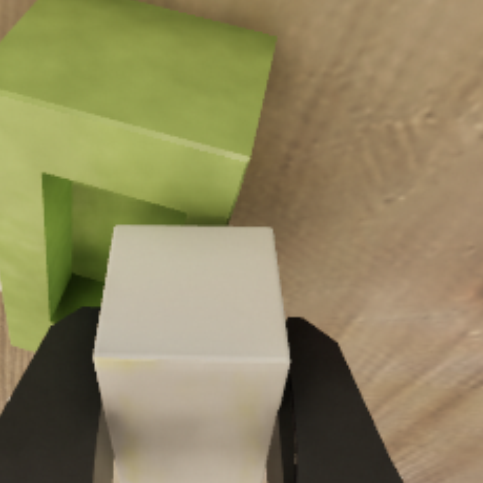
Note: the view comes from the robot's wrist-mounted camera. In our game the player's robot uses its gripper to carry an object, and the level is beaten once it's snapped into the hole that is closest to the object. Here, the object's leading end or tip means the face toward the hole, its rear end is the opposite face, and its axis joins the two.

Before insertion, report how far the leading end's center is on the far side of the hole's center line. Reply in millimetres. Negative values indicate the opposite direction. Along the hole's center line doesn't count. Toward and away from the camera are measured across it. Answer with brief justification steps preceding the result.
Leading end at (192, 317), hole at (106, 276)
Gap along the axis ≈ 6.1 mm
Pushed straight in, it lands at (197, 294)
Its miss has a component of 11.9 px to the near side
Scale that way ≈ 2.29 px/mm
Offset = 11.9 / 2.29 = 5.2 mm
=> -5.2
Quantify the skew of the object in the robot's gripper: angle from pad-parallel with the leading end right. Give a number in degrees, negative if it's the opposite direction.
-2
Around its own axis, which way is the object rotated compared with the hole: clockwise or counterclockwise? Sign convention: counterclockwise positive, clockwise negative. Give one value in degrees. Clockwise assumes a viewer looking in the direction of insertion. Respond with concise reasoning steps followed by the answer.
Across its leading end, its midline runs from (125, 315) to (259, 318)
Matched to the hole, that would run from (125, 309) to (257, 324)
So it's rolled about 9° counterclockwise
=> +9
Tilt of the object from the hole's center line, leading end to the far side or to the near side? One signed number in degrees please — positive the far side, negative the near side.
+6
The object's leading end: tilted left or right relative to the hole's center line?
Left
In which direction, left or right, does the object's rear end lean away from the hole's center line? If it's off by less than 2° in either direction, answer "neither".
Right
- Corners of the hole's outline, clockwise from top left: (41, 171), (187, 212), (154, 353), (49, 322)
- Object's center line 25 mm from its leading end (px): (190, 427)
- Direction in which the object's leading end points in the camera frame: [0.03, -0.66, 0.75]
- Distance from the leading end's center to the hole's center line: 22.6 mm
